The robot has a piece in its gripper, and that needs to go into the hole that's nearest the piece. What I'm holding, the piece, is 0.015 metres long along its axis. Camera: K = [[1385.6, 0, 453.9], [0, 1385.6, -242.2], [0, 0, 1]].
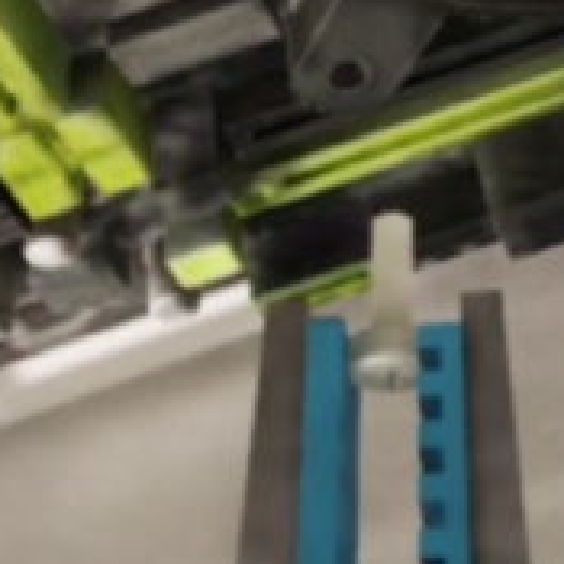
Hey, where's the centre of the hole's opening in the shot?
(347, 77)
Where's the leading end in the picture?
(392, 219)
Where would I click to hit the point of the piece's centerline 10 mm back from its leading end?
(391, 321)
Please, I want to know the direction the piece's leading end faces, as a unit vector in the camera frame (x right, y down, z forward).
[-0.03, -0.69, 0.73]
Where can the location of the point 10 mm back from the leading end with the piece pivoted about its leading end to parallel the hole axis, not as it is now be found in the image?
(408, 311)
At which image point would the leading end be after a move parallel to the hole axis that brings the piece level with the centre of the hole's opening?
(369, 85)
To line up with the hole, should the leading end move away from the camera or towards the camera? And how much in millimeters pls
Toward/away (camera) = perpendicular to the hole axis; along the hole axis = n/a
1.8 mm towards
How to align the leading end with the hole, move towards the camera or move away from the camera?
towards
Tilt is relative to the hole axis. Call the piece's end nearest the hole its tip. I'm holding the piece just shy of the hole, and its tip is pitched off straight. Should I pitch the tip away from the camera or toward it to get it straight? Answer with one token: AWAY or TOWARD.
AWAY
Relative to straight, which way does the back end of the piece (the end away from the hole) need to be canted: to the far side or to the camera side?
Camera side
